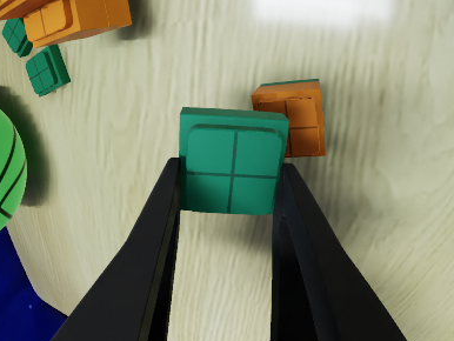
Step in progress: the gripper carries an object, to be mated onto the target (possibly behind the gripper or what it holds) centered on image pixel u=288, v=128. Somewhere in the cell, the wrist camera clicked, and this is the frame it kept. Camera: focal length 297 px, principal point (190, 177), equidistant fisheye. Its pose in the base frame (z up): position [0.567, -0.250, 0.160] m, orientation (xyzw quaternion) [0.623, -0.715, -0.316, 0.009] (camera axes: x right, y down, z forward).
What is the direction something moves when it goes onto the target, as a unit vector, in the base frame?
[0.00, 0.00, -1.00]
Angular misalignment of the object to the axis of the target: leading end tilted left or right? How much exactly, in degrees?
left, 17 degrees
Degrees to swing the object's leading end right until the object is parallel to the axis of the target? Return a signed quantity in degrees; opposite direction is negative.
17
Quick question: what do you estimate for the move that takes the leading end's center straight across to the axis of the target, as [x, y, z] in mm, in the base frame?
[-5.3, -15.2, 0.0]
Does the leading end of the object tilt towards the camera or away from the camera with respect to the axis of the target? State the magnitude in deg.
away, 10 degrees
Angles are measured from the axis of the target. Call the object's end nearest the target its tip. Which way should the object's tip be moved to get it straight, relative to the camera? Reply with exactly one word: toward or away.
toward
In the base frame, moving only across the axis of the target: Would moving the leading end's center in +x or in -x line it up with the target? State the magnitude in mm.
-x, 5.3 mm
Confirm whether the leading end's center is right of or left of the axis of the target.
left
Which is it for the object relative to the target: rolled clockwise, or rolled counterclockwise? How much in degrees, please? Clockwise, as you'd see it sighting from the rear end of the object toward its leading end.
clockwise, 15 degrees
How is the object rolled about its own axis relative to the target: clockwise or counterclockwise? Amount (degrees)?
clockwise, 15 degrees
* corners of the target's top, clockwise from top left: (254, 102), (315, 96), (320, 155), (263, 158)
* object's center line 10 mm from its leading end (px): (231, 169)
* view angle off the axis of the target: 19 degrees
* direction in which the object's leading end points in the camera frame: [0.06, -0.44, 0.90]
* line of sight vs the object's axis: 22 degrees
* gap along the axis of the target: 40.8 mm
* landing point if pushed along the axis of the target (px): (253, 120)
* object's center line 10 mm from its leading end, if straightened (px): (220, 170)
